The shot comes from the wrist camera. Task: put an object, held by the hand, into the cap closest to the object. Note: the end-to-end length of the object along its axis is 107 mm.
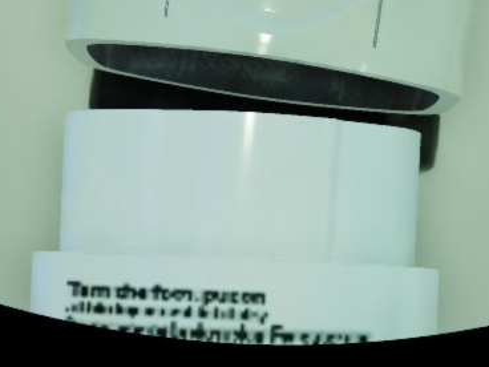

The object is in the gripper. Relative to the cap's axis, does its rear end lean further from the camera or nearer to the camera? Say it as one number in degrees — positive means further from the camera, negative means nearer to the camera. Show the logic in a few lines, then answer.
If it were straight, the object would be seen about 83° from end-on
It's seen about 81° from end-on
Its rear end leans 83 - 81 = 2° nearer to the camera, so its leading end points further from the camera
Final answer: -2
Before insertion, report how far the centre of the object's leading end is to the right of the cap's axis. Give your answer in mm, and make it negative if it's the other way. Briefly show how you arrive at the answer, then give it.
Leading end at (245, 130), cap at (265, 79)
Gap along the axis ≈ 6.5 mm
Pushed straight in, it lands at (252, 74)
Its miss has a component of 13.8 px to the left
Scale that way ≈ 8.66 px/mm
Offset = 13.8 / 8.66 = 1.6 mm
Final answer: -1.6
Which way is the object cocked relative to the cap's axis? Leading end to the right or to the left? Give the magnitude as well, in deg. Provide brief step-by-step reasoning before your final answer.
Leading end at (245, 130)
20 mm back along its center line: (237, 304)
If it were straight, that would be at (223, 303)
The difference has a component of 14.3 px to the right
At about 8.72 px/mm, that's 14.3 / 8.72 = 1.6 mm
Its rear end leans asin(1.6 / 20) = 5° that way, so its leading end points to the left
Final answer: Left, 5 degrees
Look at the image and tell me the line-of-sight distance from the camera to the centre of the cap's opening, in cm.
13.4 cm
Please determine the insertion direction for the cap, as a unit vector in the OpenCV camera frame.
[0.13, -0.99, -0.01]
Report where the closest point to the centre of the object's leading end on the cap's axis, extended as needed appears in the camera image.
(258, 134)
